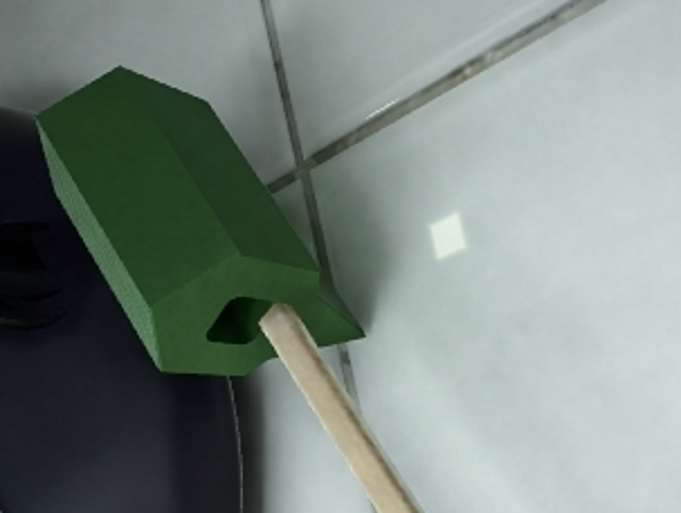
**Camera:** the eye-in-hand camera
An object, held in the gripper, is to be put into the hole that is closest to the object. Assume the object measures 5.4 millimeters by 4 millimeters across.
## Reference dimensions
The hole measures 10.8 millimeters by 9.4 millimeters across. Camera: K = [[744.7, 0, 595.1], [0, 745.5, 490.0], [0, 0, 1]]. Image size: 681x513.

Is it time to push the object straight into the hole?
No. Roll the object 6° counterclockwise, as seen from its tail end. Shift the object 5.1 mm left and 3.6 mm away from the camera. Then slide it straight in.
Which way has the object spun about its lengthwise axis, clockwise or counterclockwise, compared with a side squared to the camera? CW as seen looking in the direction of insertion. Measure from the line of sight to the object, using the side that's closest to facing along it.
Counterclockwise
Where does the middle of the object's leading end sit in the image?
(275, 315)
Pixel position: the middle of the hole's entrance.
(242, 321)
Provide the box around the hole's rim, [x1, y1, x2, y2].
[201, 294, 281, 345]
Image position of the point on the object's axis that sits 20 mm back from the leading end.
(335, 409)
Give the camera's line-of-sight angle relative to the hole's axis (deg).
54
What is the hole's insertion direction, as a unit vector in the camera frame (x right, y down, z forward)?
[-0.57, -0.79, 0.21]
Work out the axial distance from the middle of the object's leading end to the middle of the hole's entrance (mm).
4.4
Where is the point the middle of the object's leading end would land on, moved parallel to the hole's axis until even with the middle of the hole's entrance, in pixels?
(263, 295)
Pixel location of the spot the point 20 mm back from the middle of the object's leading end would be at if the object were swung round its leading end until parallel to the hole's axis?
(336, 409)
